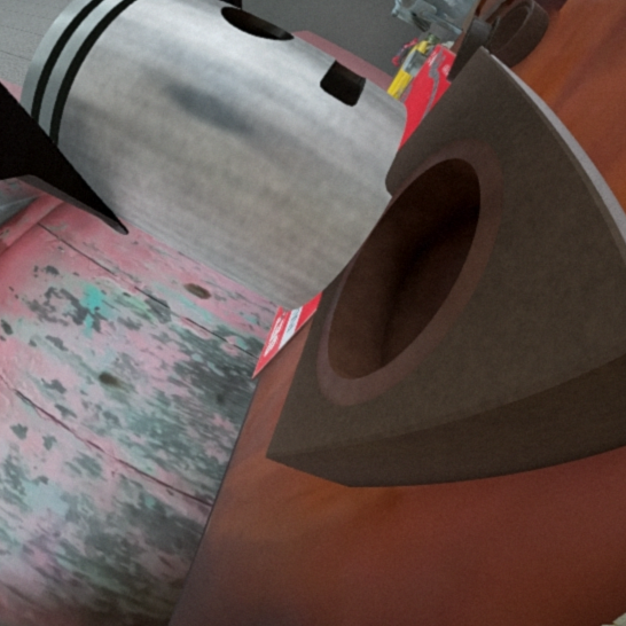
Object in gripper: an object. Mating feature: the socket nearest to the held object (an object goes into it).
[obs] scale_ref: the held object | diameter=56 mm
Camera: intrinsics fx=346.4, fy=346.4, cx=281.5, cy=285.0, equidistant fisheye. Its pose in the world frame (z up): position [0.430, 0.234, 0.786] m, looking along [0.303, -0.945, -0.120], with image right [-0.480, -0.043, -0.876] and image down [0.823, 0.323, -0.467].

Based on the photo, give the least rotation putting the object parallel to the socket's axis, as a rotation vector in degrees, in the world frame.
[4, 2, 0]

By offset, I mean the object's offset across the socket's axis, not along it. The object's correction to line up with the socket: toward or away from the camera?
Toward

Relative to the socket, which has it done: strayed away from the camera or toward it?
away

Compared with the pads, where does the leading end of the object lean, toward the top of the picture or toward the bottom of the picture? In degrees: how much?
0 deg

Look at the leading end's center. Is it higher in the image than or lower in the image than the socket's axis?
Higher

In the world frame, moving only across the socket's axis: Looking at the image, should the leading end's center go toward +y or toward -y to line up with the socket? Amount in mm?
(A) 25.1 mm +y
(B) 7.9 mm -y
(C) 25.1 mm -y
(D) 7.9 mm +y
D

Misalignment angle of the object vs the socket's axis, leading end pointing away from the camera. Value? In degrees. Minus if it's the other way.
4

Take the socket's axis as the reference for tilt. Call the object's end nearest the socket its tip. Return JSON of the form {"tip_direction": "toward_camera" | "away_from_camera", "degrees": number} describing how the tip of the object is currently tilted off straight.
{"tip_direction": "away_from_camera", "degrees": 4}

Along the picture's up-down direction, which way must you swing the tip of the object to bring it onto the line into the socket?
Upward

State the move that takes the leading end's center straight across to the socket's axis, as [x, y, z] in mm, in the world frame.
[4.9, 7.9, 0.0]

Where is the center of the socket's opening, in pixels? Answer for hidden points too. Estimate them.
(392, 262)

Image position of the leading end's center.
(341, 205)

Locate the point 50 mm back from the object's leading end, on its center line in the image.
(160, 103)

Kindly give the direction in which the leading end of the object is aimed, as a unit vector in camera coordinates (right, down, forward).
[0.86, 0.47, 0.20]

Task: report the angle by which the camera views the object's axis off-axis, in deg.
77 deg

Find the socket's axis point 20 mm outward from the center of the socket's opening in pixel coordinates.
(317, 218)

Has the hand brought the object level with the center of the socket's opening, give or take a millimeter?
No

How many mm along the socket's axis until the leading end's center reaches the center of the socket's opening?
15.6 mm

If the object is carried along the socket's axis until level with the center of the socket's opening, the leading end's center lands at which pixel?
(394, 237)

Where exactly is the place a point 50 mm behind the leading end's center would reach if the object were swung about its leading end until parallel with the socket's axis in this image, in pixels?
(161, 112)
